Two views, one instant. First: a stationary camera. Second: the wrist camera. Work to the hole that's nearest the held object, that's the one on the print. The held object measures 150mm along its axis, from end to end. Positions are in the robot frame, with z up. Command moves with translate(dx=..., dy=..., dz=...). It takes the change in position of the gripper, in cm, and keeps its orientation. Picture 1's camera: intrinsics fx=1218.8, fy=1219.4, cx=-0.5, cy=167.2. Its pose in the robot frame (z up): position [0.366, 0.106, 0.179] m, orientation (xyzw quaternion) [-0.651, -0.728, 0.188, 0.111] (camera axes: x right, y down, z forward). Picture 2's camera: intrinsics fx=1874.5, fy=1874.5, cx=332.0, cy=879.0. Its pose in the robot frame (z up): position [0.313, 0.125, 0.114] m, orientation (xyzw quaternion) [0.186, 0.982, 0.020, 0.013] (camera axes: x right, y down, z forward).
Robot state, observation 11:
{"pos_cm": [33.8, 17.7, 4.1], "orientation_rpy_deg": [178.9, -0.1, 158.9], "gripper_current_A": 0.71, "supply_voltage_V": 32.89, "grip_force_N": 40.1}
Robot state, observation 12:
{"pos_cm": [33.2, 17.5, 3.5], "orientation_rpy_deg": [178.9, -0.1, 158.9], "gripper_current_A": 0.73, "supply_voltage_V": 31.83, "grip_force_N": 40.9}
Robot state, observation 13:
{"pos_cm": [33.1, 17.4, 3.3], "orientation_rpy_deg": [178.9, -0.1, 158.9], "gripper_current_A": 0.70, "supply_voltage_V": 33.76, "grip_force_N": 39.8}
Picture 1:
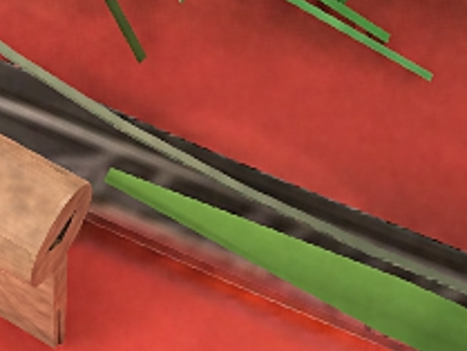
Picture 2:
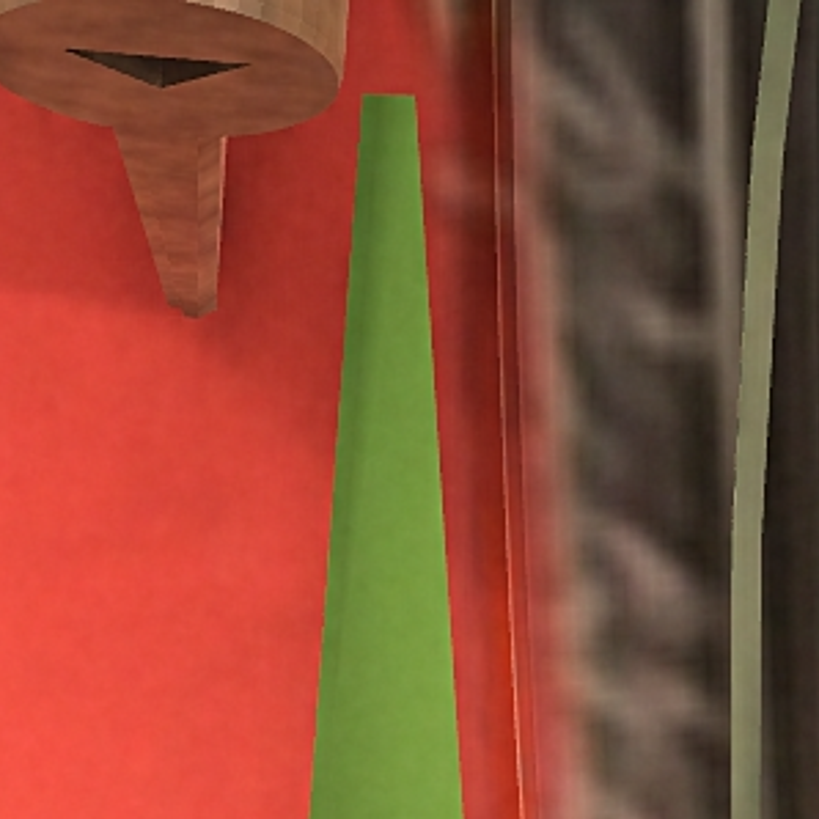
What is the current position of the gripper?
[33.1, 17.4, 3.3]
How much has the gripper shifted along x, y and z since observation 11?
[-0.7, -0.3, -0.8]
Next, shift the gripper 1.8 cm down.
translate(dx=0.0, dy=0.0, dz=-1.8)
